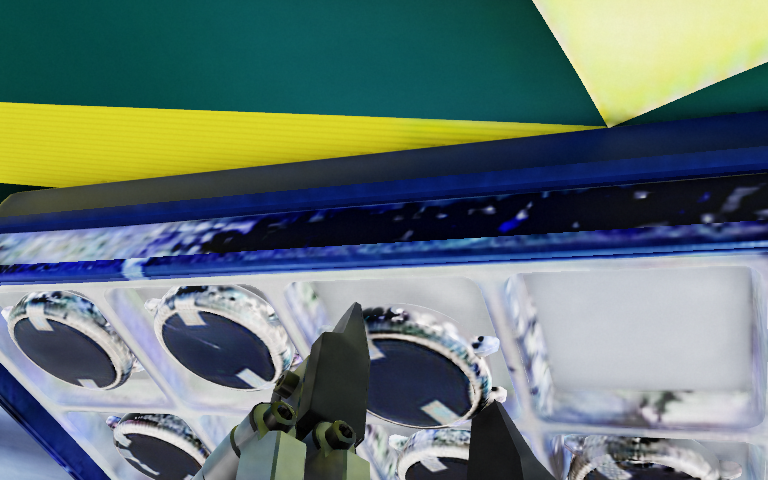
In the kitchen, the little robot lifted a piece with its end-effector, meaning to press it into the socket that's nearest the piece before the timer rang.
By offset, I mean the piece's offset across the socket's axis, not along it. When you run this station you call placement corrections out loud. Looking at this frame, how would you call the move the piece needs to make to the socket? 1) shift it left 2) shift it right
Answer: 1
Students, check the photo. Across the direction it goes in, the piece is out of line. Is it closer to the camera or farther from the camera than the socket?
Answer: Closer
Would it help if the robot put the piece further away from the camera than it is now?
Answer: Yes
